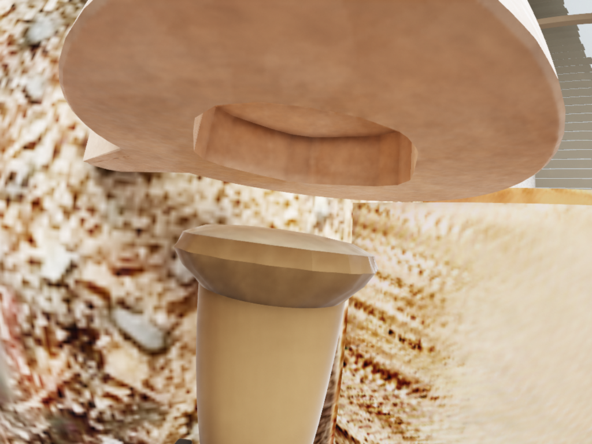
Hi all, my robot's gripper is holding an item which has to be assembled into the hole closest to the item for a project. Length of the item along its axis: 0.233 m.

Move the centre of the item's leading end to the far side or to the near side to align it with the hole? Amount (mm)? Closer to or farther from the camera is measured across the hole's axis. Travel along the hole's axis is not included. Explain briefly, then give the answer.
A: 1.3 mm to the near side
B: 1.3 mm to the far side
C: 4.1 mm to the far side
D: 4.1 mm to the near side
Leading end at (280,229), hole at (303,160)
Gap along the axis ≈ 16.7 mm
Pushed straight in, it lands at (289,163)
Its miss has a component of 4.5 px to the far side
Scale that way ≈ 1.09 px/mm
Offset = 4.5 / 1.09 = 4.1 mm
Final answer: D

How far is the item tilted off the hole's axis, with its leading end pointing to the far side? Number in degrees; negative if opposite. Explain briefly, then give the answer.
If it were straight, the item would be seen about 89° from end-on
It's seen about 87° from end-on
Its back end leans 89 - 87 = 2° to the near side, so its leading end points to the far side
Final answer: 2

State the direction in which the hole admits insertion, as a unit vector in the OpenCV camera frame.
[0.13, -0.99, 0.05]

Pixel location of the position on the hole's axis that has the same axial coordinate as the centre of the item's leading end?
(294,230)

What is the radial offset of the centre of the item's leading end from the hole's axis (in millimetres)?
5.3 mm
